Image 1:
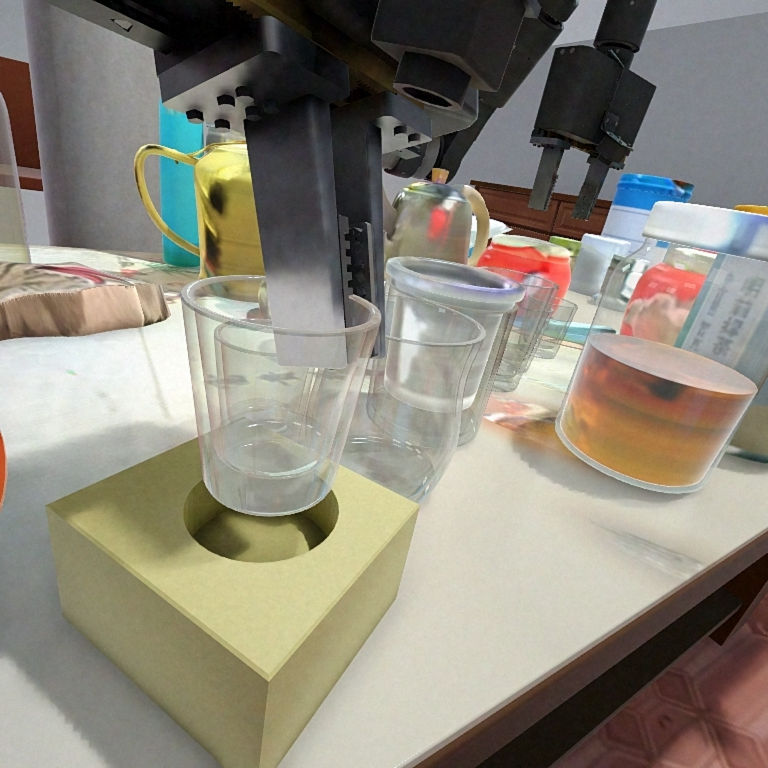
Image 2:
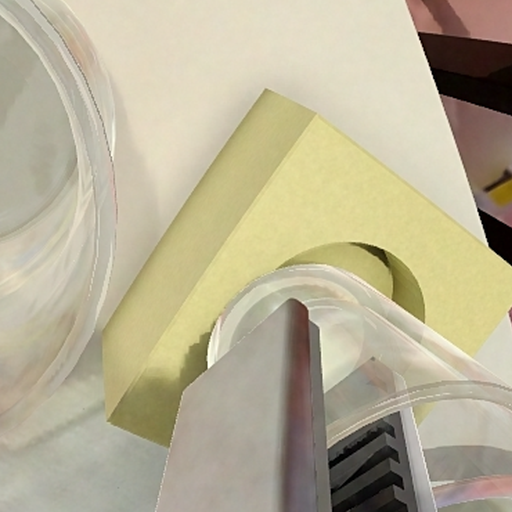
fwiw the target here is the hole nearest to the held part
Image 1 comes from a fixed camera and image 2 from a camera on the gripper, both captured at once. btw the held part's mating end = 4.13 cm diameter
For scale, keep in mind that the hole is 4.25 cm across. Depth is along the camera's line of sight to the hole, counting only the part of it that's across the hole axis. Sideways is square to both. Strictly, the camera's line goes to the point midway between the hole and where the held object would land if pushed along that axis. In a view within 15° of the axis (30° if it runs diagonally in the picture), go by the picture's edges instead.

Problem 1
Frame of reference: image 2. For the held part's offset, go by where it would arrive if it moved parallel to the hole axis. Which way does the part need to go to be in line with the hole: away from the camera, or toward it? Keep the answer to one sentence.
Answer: It needs to go away from the camera.
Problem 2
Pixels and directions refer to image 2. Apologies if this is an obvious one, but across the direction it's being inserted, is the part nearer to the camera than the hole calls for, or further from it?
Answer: nearer
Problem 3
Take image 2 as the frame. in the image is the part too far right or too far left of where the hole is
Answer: too far left
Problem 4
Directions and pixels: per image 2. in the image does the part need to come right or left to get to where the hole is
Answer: right
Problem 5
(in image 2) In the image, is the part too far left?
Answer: Yes
